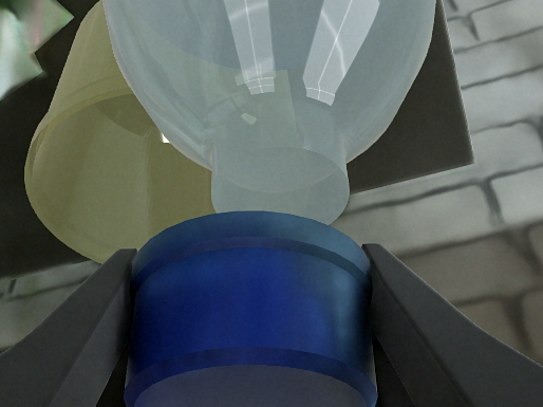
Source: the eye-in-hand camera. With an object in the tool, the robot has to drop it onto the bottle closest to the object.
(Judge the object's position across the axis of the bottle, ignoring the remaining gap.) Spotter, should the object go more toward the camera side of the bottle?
No

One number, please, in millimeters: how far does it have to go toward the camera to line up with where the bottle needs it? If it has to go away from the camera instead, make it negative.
-12.8 mm

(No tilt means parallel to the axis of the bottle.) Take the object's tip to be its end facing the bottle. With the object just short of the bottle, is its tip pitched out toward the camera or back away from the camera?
Out toward the camera

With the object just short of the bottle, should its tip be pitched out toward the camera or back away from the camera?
Back away from the camera

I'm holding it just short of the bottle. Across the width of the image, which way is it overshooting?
To the left.

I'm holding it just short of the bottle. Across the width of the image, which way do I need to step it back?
To the right.

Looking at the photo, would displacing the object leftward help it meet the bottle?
No
